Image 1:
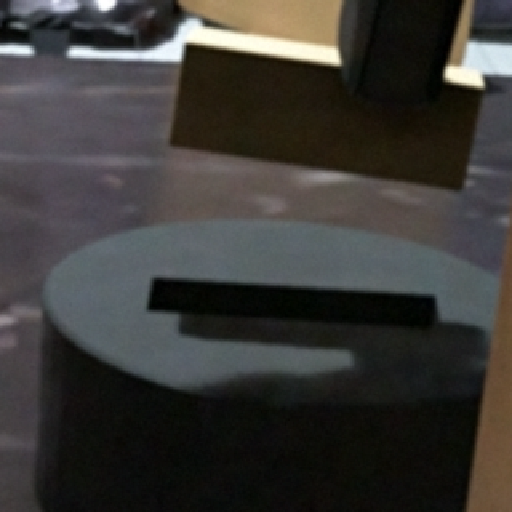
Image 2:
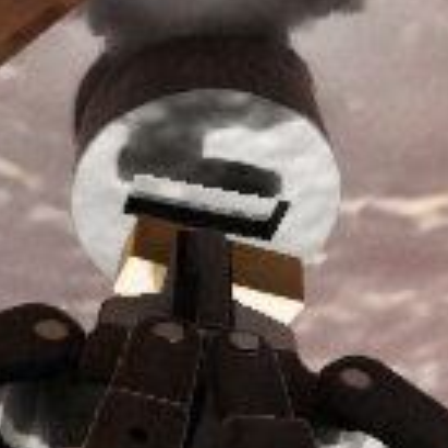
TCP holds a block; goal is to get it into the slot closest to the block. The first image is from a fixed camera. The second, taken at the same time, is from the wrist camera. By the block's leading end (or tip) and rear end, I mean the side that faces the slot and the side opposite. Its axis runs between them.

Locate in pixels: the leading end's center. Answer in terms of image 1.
(316, 160)
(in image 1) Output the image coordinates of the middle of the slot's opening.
(293, 303)
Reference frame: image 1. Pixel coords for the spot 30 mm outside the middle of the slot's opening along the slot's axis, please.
(314, 104)
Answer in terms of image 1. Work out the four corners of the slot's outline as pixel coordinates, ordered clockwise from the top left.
(146, 276), (435, 294), (446, 330), (145, 311)
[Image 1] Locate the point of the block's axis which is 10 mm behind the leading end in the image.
(328, 90)
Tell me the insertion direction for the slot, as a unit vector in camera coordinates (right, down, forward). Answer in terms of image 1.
[-0.06, 0.90, 0.43]
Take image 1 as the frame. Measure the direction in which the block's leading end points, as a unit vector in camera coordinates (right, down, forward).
[-0.14, 0.93, 0.34]
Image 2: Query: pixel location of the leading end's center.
(212, 253)
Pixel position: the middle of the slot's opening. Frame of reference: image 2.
(206, 208)
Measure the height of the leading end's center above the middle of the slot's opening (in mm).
23.1 mm
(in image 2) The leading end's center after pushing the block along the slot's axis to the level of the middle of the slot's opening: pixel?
(208, 197)
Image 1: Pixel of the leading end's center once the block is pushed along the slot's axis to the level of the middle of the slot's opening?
(299, 312)
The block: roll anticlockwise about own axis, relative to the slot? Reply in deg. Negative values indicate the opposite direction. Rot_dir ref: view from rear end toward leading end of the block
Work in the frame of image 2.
-3
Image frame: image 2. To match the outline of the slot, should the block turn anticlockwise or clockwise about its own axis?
Anticlockwise
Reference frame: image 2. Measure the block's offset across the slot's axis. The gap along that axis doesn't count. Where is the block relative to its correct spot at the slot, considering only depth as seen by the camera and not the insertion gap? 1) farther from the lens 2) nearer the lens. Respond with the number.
2
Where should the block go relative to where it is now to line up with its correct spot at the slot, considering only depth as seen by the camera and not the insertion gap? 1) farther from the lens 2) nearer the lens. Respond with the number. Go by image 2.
1
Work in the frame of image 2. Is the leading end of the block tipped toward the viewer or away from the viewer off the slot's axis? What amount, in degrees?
Toward, 4 degrees
